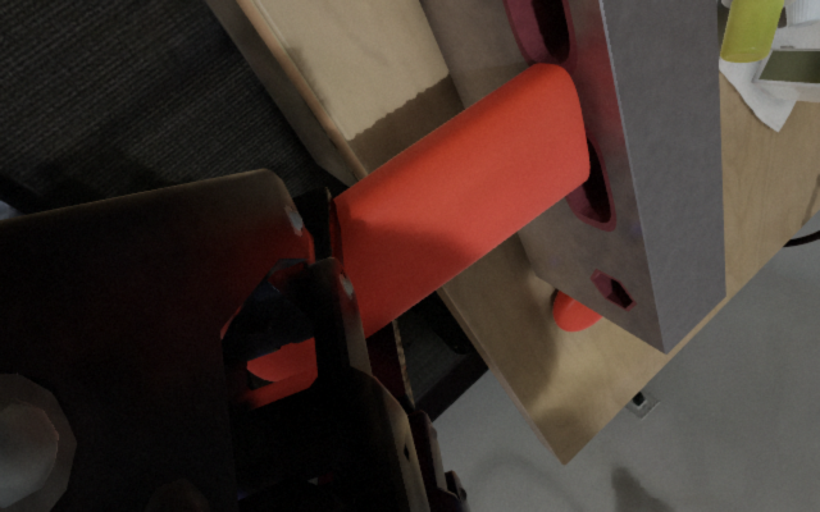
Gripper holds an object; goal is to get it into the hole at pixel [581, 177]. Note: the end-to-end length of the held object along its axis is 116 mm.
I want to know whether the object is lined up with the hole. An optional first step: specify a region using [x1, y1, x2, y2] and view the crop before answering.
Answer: [250, 0, 750, 500]
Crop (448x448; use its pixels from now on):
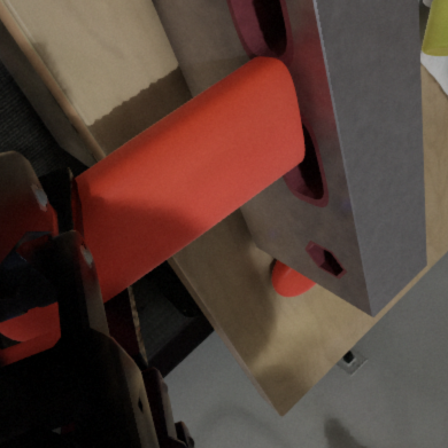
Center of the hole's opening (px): (297, 158)
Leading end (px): (279, 112)
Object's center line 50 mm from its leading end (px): (163, 192)
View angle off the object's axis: 57°
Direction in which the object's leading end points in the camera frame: [0.81, -0.57, 0.16]
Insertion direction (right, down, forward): [0.76, -0.63, 0.15]
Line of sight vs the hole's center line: 60°
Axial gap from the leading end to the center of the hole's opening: 4.4 mm
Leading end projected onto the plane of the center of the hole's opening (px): (288, 105)
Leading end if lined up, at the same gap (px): (289, 165)
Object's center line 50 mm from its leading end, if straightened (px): (169, 202)
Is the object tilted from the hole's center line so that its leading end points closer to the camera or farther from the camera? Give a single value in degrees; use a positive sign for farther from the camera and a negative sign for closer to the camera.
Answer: 1
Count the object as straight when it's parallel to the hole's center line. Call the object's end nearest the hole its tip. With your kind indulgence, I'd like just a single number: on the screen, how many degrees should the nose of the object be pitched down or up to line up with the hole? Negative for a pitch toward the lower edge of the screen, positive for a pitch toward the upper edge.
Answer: +4°
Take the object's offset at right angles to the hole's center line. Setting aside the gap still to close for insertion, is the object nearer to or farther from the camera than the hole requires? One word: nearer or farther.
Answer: nearer
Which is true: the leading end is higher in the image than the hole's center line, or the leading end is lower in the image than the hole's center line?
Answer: Higher
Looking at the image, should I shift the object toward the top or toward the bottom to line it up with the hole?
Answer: Shift it toward the bottom of the image.
